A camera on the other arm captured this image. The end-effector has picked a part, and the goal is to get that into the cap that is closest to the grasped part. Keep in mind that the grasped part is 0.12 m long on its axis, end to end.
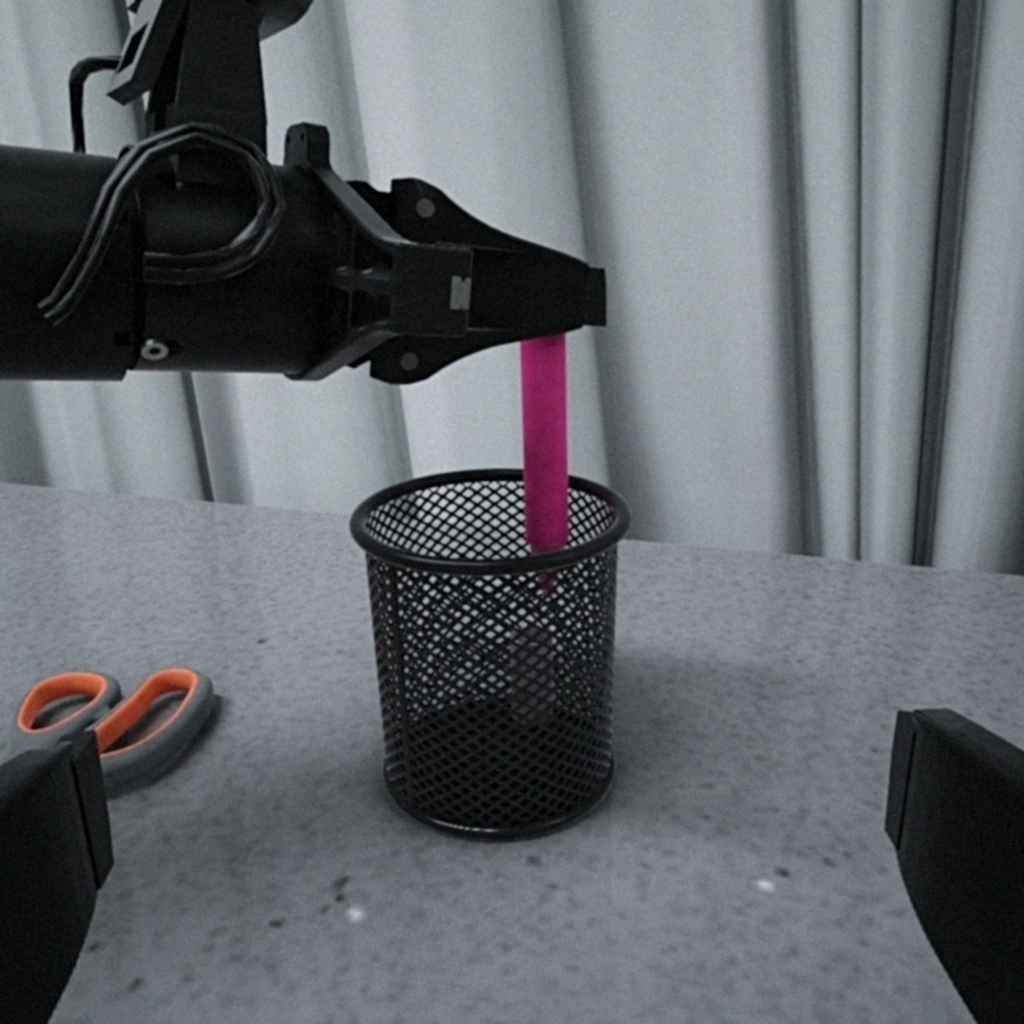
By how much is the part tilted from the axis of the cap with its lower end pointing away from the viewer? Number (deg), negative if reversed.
0
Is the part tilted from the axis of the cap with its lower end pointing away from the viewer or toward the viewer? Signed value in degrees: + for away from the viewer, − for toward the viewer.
0
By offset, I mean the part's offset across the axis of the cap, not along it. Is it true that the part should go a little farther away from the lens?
Yes
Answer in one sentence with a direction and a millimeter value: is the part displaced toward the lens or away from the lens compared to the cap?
It is displaced 4.2 mm toward the lens.
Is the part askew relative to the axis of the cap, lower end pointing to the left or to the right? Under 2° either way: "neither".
neither
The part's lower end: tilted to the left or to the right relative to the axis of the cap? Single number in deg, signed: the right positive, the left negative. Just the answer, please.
1
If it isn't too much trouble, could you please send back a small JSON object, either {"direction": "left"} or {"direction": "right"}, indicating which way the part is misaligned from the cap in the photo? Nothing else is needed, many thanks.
{"direction": "right"}
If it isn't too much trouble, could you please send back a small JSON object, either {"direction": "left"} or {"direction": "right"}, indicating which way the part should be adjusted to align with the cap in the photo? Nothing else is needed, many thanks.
{"direction": "left"}
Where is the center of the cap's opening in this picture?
(531, 635)
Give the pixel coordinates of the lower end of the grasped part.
(548, 597)
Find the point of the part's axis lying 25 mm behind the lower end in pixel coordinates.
(547, 533)
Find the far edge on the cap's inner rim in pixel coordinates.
(531, 626)
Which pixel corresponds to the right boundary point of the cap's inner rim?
(550, 635)
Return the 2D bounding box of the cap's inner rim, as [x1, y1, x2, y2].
[512, 626, 550, 644]
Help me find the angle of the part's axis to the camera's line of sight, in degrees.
65
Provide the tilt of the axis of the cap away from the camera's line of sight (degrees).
63
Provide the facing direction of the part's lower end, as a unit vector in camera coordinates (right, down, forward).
[0.03, 0.94, 0.33]
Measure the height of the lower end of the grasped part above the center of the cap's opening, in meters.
0.0176
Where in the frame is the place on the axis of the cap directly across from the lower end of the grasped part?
(530, 592)
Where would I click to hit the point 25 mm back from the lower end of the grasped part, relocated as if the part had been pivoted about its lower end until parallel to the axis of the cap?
(547, 533)
